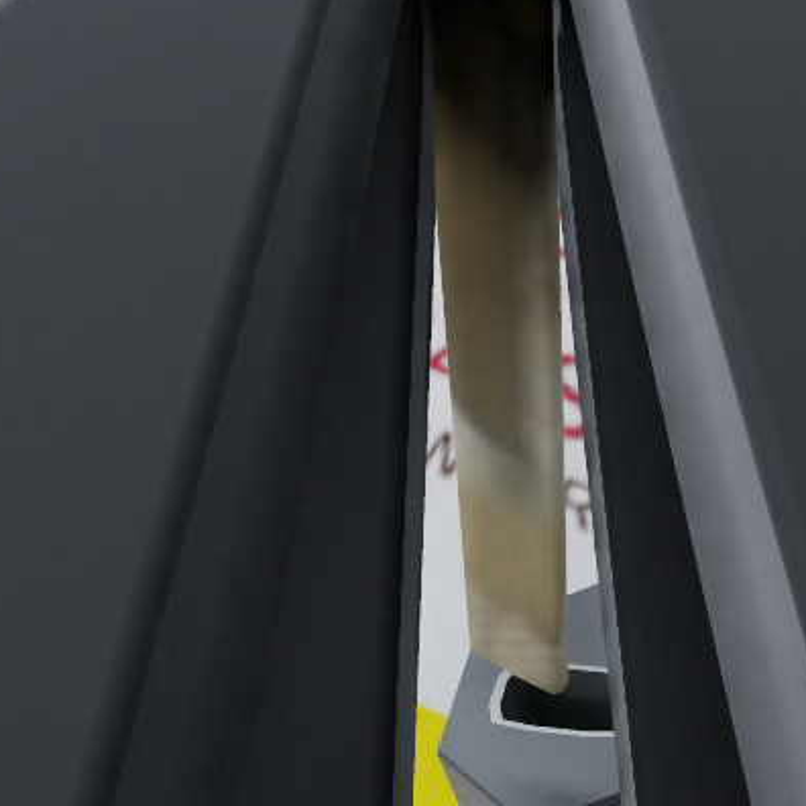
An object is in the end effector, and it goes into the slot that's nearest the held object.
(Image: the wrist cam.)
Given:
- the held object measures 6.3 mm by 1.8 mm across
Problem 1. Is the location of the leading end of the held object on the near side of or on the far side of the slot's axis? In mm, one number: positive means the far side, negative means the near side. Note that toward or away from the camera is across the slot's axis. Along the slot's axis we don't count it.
-5.8
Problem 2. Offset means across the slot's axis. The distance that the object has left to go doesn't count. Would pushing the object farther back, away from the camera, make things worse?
No
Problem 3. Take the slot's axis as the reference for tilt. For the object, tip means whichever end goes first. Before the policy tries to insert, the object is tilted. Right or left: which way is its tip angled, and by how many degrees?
Left, 8.7 degrees
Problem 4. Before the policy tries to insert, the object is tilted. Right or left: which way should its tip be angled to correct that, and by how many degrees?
Right, 8.7 degrees
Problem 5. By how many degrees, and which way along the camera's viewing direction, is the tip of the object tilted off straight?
12.3° away from the camera
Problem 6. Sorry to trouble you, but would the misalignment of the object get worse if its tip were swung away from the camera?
Yes
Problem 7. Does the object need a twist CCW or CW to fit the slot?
It needs a 15.3° twist CCW.
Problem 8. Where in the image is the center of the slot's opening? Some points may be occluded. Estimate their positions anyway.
(567, 698)
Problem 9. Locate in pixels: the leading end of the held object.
(518, 660)
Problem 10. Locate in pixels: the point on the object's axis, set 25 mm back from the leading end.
(506, 421)
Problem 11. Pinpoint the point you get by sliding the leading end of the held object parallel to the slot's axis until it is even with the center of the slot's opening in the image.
(566, 786)
